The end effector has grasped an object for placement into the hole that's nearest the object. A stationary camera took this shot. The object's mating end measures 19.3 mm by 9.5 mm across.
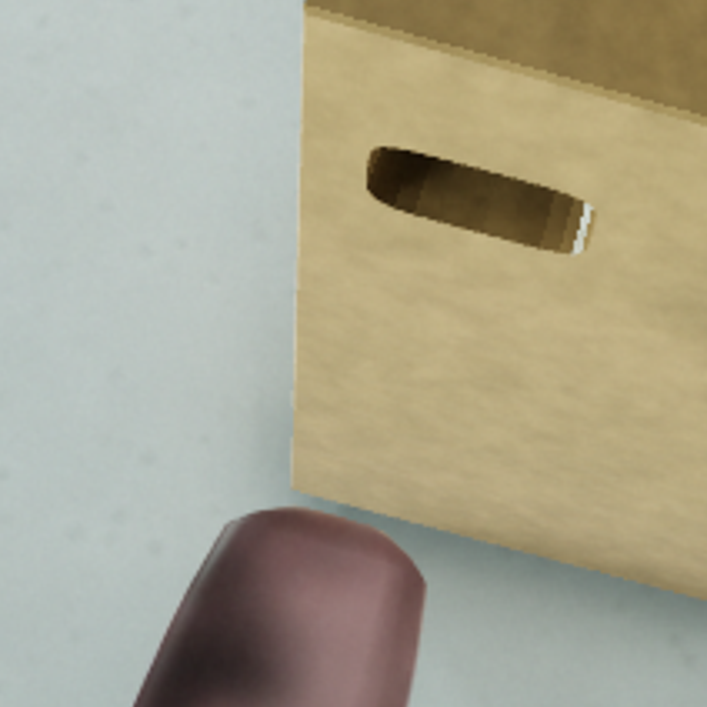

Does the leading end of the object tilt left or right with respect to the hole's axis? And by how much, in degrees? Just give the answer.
0 degrees
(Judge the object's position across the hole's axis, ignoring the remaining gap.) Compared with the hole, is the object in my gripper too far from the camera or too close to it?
It's too close to the camera.
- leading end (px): (334, 527)
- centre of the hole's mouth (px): (480, 202)
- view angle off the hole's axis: 60 degrees
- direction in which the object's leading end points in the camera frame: [0.21, -0.83, 0.52]
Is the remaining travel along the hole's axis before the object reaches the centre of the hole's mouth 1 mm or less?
no
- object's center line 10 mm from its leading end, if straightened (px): (294, 653)
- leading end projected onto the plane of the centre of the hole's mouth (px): (449, 161)
